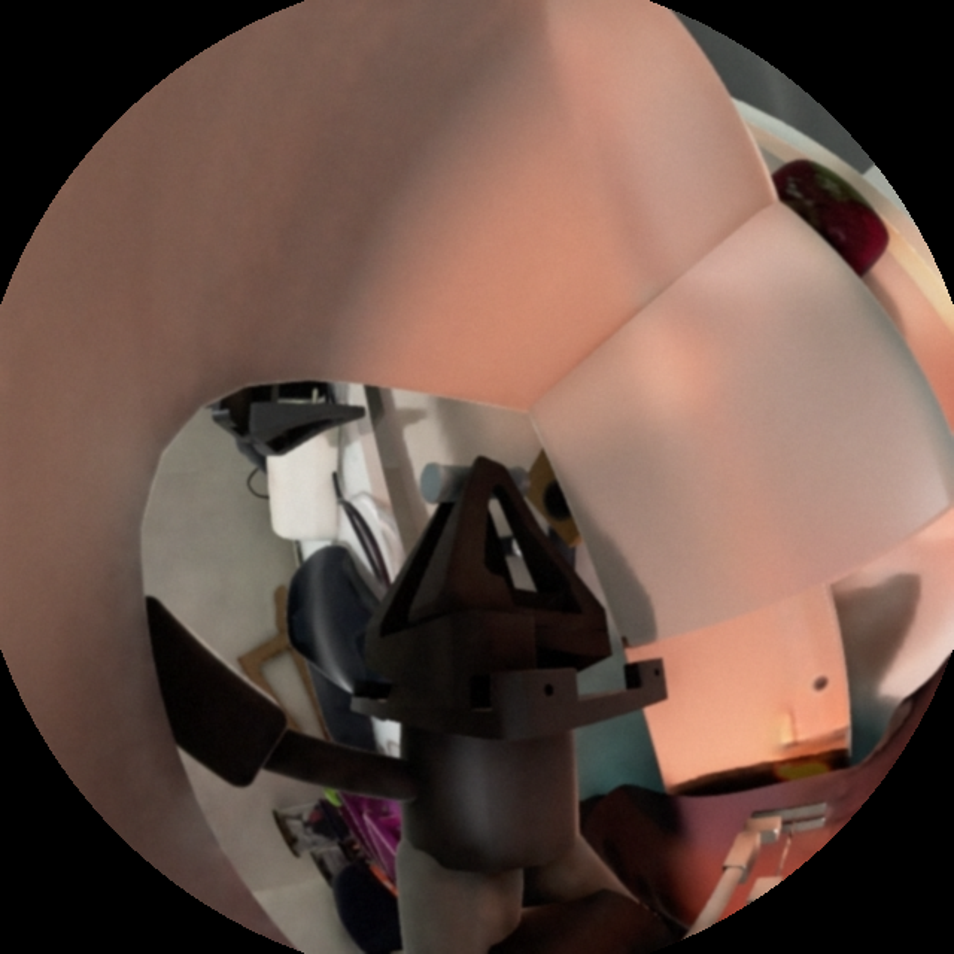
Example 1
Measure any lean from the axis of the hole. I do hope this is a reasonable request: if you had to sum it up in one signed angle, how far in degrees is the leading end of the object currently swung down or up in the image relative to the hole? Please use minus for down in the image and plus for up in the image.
-2°
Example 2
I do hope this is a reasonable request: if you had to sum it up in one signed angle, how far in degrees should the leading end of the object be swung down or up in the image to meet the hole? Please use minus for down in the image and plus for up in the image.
+2°
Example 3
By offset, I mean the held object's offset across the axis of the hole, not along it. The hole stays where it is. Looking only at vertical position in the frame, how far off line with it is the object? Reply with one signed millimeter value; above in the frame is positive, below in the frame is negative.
+10.7 mm
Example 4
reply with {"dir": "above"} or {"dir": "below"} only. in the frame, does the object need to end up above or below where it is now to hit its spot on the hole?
{"dir": "below"}
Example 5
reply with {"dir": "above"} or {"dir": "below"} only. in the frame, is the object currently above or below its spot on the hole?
{"dir": "above"}
